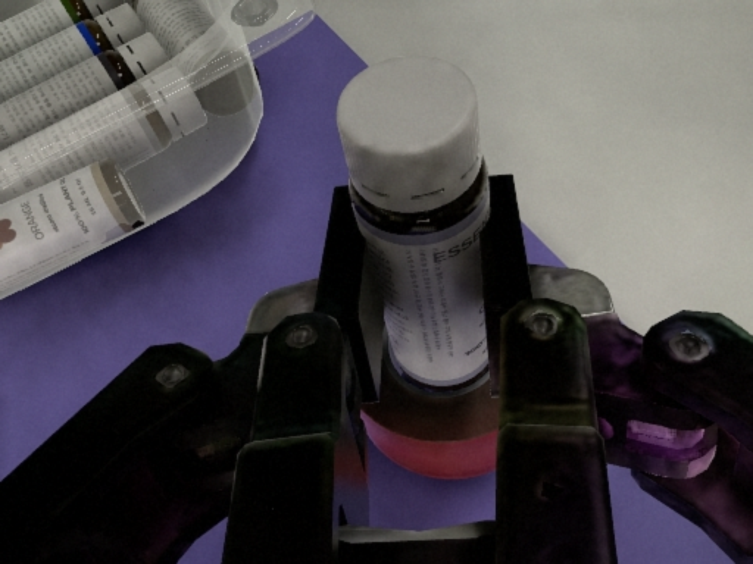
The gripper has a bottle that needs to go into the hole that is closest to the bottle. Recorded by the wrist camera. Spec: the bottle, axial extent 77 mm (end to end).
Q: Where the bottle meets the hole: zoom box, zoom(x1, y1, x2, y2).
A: zoom(210, 30, 670, 490)
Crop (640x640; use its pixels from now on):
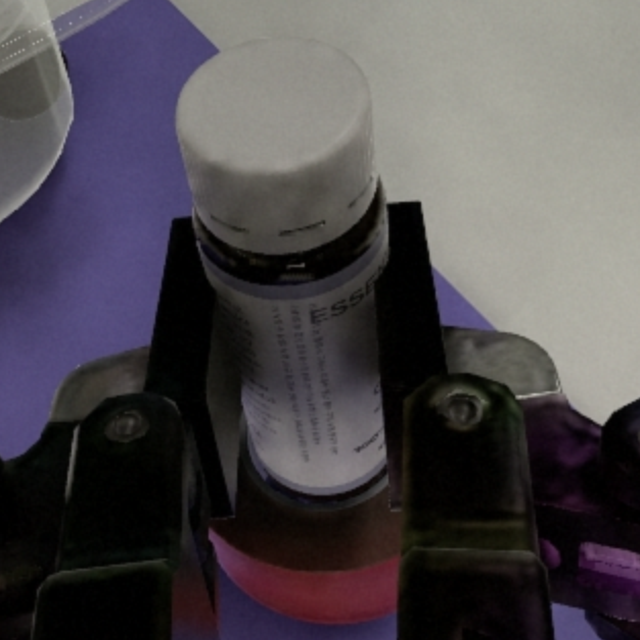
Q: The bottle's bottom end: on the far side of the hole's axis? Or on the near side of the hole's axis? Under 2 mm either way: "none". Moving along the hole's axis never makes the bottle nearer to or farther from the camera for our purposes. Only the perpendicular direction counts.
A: near side
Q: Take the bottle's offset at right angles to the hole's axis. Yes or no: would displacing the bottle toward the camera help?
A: No
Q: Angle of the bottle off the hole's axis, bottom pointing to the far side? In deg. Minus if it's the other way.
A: -0.6
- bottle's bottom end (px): (326, 441)
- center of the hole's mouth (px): (325, 430)
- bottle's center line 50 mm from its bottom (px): (295, 254)
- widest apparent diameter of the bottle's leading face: 139 px
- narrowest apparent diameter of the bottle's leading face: 121 px
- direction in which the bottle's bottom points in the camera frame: [0.15, 0.55, 0.82]
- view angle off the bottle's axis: 28.8°
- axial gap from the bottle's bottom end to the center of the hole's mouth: 1.5 mm
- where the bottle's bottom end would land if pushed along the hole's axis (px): (326, 445)
